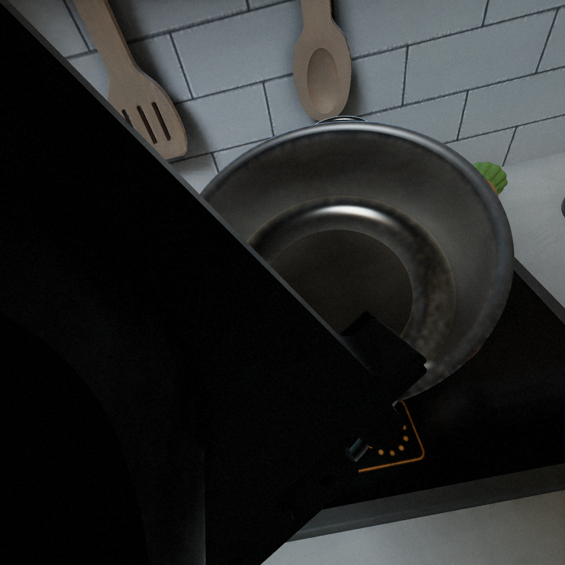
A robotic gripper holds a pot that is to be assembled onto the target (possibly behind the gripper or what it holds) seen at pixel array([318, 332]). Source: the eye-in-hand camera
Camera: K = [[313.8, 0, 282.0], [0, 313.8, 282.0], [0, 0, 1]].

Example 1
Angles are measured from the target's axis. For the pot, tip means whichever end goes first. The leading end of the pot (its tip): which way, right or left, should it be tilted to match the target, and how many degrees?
Left, 2°
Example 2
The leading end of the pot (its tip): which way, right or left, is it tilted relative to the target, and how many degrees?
Right, 2°
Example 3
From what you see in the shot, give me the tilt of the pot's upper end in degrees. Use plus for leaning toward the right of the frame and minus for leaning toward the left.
-2°
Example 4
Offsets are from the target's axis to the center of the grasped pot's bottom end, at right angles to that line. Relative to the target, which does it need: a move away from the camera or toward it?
away
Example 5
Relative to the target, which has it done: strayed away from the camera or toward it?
toward
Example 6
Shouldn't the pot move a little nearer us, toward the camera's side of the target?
No
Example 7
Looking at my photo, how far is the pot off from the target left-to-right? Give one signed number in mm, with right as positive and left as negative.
+11.2 mm
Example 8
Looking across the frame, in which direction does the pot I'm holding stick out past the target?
To the right.
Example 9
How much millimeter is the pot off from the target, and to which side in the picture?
11.2 mm to the right
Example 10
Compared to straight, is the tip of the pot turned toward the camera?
No
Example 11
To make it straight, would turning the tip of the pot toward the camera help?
Yes
